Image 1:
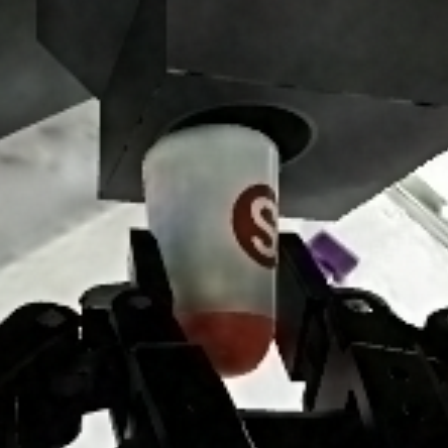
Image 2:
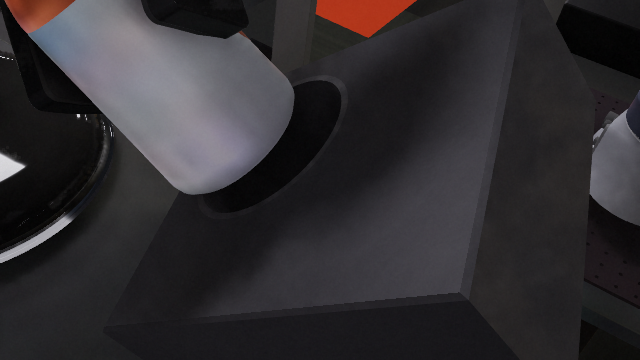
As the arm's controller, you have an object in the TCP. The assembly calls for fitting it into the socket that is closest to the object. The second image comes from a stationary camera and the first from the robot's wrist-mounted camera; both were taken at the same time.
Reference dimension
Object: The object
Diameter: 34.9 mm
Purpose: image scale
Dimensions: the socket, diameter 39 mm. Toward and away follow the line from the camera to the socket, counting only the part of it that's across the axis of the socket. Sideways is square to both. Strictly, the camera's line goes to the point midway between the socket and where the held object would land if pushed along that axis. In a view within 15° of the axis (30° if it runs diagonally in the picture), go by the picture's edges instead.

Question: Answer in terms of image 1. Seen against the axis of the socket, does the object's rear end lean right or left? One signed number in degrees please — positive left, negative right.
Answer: -1
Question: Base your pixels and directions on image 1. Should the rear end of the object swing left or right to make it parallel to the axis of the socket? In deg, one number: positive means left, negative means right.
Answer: +1
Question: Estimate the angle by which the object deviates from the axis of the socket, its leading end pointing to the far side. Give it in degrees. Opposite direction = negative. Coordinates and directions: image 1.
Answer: -1
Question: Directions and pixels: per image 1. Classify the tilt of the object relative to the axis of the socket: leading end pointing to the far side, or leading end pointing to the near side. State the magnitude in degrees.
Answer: near side, 1°
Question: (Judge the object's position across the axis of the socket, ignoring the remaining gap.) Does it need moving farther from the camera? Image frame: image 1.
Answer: Yes.
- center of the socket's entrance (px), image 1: (233, 144)
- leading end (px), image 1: (209, 151)
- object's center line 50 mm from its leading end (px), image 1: (214, 338)
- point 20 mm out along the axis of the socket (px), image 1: (235, 214)
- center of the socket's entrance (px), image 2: (269, 143)
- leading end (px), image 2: (239, 140)
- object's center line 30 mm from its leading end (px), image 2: (145, 43)
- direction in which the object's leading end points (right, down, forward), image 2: [0.57, 0.63, 0.53]
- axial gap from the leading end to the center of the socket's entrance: 3.1 mm
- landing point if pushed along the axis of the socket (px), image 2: (247, 149)
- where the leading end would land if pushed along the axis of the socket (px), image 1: (208, 141)
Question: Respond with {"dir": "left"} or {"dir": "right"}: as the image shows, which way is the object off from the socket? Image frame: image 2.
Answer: {"dir": "left"}
